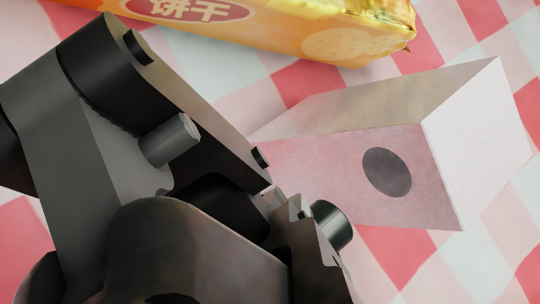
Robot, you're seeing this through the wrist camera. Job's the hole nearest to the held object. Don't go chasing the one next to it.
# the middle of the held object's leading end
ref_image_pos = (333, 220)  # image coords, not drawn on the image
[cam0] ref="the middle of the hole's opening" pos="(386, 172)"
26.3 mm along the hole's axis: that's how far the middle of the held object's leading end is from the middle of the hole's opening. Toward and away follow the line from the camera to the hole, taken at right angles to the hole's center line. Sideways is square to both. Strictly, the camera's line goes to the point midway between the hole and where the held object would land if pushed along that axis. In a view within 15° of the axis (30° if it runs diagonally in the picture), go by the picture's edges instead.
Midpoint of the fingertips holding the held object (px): (294, 253)
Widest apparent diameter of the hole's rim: 59 px
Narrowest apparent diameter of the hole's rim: 39 px
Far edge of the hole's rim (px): (372, 185)
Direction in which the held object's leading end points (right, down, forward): [0.70, -0.52, 0.48]
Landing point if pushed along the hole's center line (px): (382, 177)
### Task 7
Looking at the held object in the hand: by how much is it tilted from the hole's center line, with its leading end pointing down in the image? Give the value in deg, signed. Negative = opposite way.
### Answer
-0.2
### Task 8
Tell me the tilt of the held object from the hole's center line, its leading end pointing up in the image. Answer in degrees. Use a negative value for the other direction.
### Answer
0.2
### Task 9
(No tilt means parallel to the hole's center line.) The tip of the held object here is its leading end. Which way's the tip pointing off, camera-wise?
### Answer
Toward the camera.
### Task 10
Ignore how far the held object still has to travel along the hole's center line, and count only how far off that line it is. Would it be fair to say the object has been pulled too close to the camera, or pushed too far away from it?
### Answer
pushed
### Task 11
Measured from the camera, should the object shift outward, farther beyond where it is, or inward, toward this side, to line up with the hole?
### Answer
Inward
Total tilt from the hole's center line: 4.5 degrees
